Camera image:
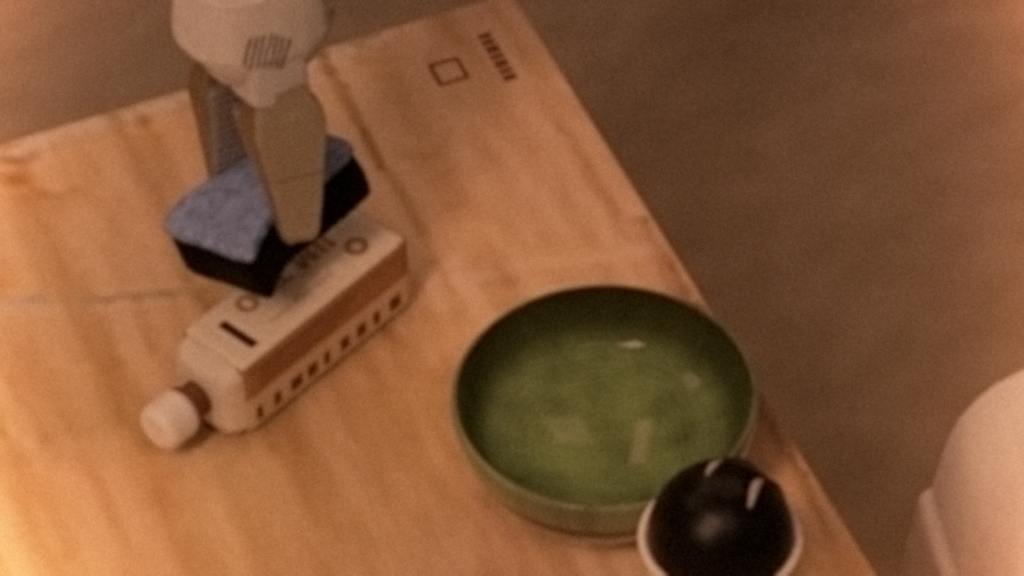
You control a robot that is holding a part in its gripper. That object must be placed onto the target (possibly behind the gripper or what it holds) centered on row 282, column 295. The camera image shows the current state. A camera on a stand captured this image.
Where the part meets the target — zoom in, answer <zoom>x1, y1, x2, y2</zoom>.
<zoom>80, 100, 460, 480</zoom>
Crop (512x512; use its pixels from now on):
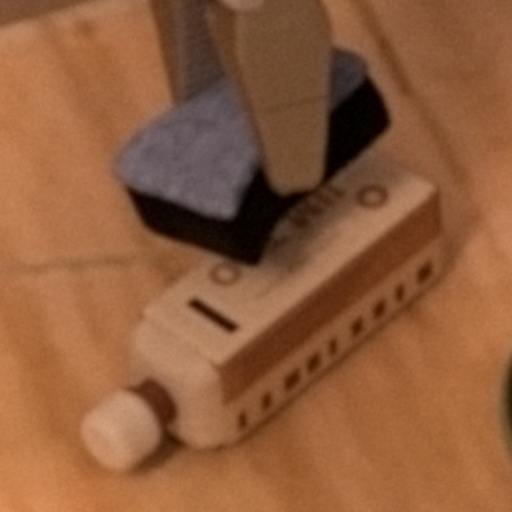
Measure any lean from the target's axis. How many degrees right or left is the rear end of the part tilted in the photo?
16° left.
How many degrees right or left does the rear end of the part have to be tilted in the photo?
16° right.
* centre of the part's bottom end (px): [268, 175]
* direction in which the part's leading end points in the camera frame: [0.31, 0.67, 0.68]
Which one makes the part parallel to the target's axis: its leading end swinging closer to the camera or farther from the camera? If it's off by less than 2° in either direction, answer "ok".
farther
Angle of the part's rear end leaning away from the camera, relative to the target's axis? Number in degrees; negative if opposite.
+3
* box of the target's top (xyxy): [141, 136, 435, 359]
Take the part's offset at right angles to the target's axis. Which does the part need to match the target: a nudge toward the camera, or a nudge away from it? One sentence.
It needs a nudge toward the camera.
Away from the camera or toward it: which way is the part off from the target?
away
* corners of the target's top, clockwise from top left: [141, 308], [359, 136], [435, 184], [218, 359]
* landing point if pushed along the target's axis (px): [274, 235]
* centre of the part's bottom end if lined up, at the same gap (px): [284, 185]
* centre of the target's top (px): [290, 245]
